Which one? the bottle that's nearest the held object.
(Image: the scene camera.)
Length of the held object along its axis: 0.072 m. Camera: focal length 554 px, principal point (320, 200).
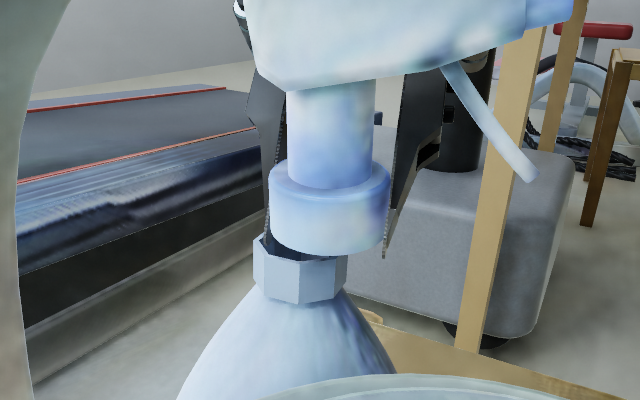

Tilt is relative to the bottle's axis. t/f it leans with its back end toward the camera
true
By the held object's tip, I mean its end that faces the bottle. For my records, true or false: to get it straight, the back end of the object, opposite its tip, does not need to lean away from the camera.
False
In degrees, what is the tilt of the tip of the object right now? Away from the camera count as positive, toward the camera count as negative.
+5°
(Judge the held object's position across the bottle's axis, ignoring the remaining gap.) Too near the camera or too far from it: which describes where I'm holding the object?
Too near the camera.
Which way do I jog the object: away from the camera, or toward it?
away
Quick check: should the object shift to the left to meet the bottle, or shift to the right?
It should shift to the left.
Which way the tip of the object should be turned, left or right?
It should be turned to the left.
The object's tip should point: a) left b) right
a
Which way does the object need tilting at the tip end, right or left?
Left
